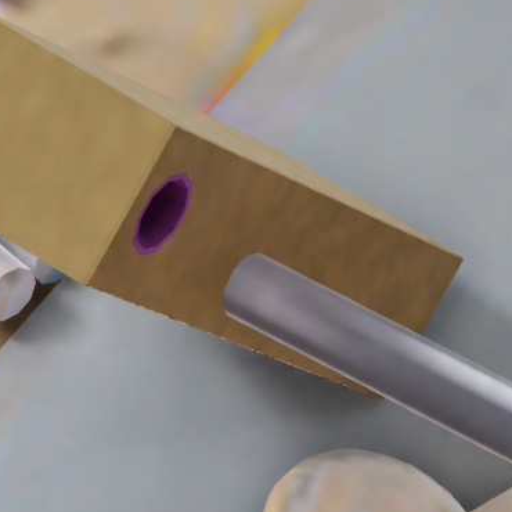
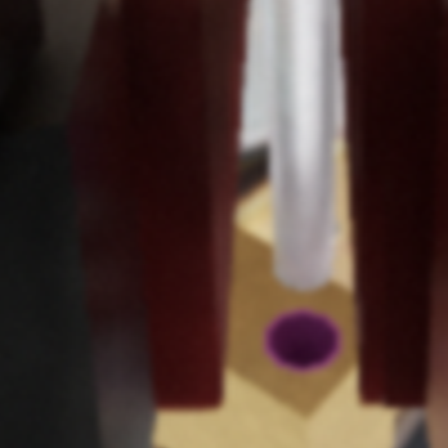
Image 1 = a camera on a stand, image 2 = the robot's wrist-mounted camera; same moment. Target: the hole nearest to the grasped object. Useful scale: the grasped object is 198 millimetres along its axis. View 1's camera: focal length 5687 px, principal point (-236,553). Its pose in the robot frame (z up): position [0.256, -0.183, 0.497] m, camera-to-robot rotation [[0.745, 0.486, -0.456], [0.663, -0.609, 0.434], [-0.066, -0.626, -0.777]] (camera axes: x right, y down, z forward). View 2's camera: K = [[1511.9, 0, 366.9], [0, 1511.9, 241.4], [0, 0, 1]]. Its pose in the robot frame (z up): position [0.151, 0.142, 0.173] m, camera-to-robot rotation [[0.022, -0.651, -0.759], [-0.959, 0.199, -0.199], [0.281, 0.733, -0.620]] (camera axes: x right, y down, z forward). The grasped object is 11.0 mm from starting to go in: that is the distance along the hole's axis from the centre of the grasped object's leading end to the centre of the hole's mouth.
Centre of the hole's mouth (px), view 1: (162,214)
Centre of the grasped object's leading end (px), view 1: (242,283)
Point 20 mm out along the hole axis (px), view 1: (318,306)
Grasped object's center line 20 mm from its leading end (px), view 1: (402,365)
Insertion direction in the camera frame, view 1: [-0.75, -0.49, 0.46]
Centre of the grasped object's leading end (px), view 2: (304,266)
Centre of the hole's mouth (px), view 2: (302,340)
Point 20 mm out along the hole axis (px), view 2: (301,230)
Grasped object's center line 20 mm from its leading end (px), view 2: (302,155)
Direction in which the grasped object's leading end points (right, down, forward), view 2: [-0.03, 0.60, 0.80]
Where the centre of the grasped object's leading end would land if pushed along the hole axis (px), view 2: (305,324)
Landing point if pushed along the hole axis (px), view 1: (157,233)

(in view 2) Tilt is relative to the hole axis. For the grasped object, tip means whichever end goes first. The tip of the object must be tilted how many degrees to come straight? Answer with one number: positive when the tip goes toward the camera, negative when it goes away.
+4°

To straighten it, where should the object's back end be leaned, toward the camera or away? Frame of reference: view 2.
It should be leaned away from the camera.

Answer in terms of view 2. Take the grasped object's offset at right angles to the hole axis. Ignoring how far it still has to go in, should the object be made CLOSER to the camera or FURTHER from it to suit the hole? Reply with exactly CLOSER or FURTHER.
CLOSER

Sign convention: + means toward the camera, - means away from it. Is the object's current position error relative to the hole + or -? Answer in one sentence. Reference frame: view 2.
The error is -.

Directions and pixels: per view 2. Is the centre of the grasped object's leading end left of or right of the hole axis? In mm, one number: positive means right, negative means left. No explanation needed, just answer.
0
